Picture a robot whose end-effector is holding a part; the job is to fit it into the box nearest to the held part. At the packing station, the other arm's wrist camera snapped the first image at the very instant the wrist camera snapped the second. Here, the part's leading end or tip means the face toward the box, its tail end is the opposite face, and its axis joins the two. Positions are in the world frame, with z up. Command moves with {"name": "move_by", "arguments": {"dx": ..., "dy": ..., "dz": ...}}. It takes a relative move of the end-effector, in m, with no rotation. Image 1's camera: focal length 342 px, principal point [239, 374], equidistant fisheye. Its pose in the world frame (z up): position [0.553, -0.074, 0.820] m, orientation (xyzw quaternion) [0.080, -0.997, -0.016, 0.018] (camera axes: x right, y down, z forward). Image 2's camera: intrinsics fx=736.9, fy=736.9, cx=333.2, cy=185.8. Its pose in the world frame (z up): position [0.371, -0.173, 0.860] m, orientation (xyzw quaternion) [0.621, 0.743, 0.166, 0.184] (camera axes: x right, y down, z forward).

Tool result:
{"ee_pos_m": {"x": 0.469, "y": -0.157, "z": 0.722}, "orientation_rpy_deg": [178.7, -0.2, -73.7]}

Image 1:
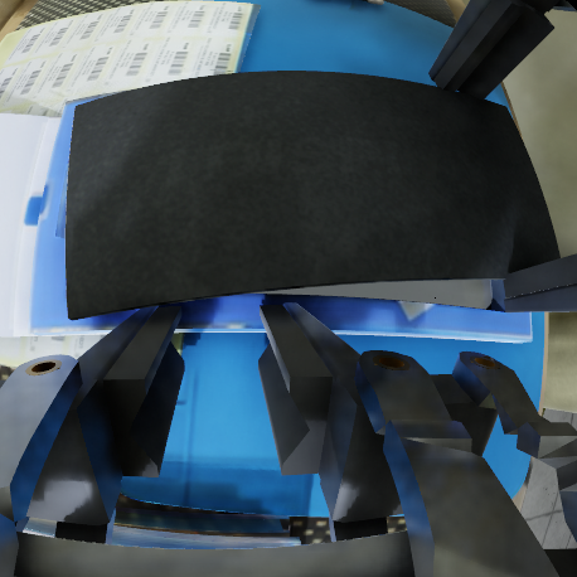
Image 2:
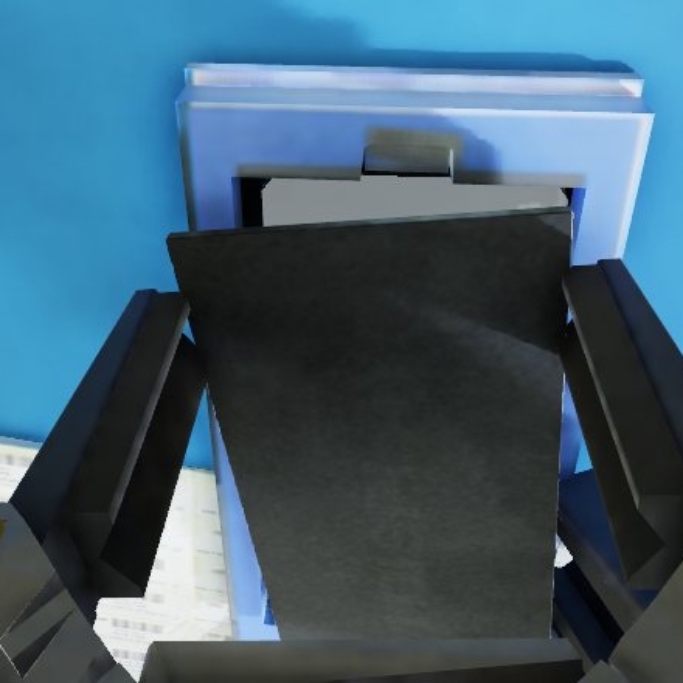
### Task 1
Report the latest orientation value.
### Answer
[178.7, -0.2, -73.7]
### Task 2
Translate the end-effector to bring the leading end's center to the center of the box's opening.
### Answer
{"name": "move_by", "arguments": {"dx": 0.004, "dy": 0.000, "dz": -0.022}}
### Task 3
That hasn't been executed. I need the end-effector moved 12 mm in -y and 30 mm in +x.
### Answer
{"name": "move_by", "arguments": {"dx": 0.030, "dy": -0.012, "dz": 0.000}}
